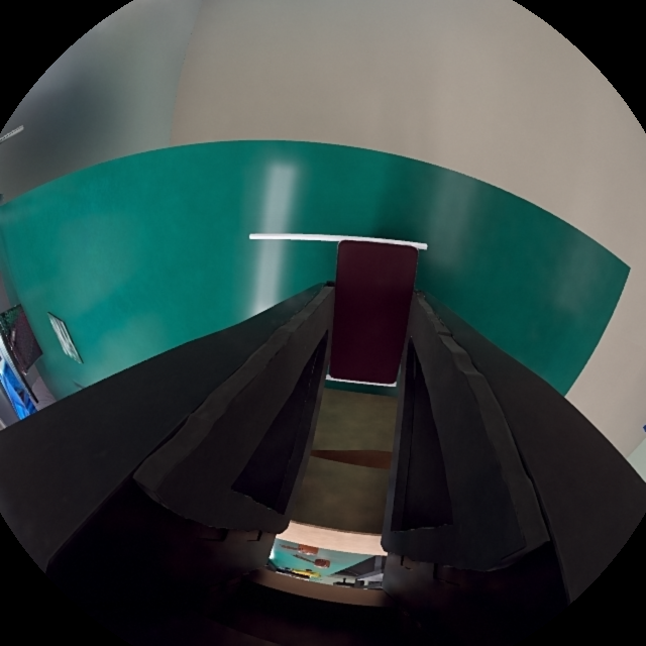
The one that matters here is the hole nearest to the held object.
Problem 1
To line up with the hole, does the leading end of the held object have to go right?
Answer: Yes
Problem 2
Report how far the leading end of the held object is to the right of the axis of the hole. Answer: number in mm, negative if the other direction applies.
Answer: -18.1
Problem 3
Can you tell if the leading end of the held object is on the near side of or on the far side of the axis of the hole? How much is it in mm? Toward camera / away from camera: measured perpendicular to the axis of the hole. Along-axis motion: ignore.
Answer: Far side, 6.6 mm
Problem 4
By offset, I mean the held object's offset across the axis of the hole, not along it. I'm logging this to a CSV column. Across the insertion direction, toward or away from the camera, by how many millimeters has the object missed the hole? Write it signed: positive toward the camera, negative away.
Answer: -6.6
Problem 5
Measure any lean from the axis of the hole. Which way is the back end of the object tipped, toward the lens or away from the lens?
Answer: Away from the lens
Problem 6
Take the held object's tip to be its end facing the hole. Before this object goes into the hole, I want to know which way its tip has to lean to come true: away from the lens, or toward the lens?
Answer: Away from the lens
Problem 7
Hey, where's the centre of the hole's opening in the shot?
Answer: x=366, y=457
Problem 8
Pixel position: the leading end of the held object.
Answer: x=325, y=379
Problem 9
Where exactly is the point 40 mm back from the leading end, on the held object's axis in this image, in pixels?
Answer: x=335, y=249
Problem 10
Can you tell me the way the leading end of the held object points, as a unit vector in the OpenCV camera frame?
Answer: [-0.06, 0.96, 0.29]
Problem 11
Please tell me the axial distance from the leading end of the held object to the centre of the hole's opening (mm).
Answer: 32.6 mm
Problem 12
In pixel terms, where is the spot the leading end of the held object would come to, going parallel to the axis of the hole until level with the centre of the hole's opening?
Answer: x=323, y=438
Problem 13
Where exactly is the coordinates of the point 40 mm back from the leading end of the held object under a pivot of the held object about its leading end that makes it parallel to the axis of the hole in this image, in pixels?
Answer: x=330, y=253
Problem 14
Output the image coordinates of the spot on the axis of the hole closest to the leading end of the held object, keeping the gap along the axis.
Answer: x=382, y=400
